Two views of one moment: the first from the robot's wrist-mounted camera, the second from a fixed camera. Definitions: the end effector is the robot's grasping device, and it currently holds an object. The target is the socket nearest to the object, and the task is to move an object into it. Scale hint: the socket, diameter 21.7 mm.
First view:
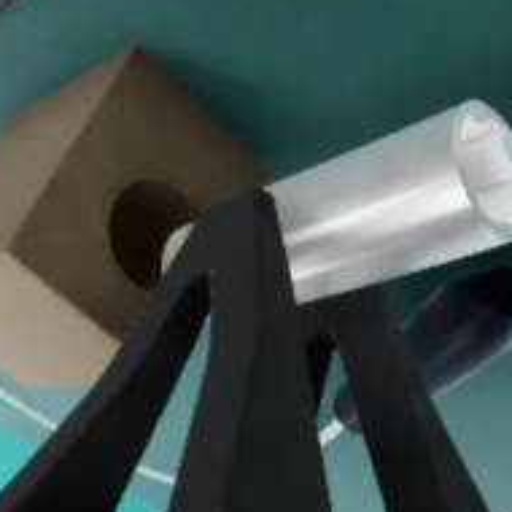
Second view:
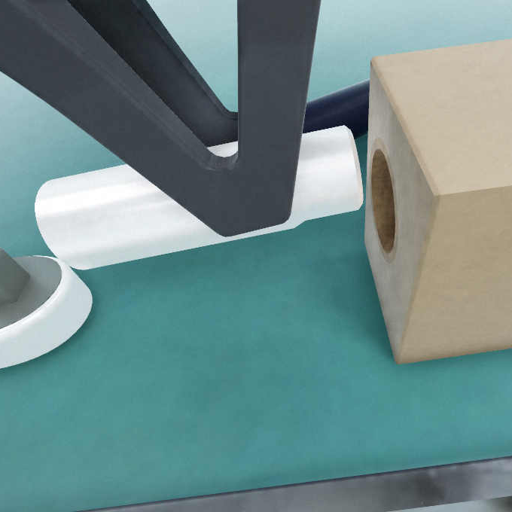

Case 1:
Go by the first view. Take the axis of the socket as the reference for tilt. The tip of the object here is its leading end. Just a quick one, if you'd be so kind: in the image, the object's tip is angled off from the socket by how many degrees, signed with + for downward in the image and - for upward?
+3°
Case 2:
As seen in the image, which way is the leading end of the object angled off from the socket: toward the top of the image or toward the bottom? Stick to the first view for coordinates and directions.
bottom
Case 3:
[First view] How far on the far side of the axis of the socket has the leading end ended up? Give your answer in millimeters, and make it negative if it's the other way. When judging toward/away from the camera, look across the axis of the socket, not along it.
4
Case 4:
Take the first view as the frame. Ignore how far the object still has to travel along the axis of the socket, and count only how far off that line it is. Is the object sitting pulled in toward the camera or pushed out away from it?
Pushed out away from the camera, 4 mm.
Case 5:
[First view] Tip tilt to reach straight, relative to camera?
2° away from the camera.
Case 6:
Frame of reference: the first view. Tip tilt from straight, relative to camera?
2° toward the camera.
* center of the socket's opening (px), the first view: [157, 236]
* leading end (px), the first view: [197, 273]
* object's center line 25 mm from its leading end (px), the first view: [294, 241]
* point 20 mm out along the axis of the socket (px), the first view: [227, 215]
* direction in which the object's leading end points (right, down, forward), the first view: [-0.66, 0.38, 0.64]
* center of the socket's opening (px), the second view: [381, 202]
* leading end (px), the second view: [355, 168]
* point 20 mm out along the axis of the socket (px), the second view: [287, 215]
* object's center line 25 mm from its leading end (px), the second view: [244, 190]
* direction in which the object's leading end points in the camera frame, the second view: [0.98, -0.19, -0.03]
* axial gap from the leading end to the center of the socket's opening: 4 mm
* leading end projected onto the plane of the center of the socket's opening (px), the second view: [374, 165]
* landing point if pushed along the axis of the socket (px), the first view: [183, 276]
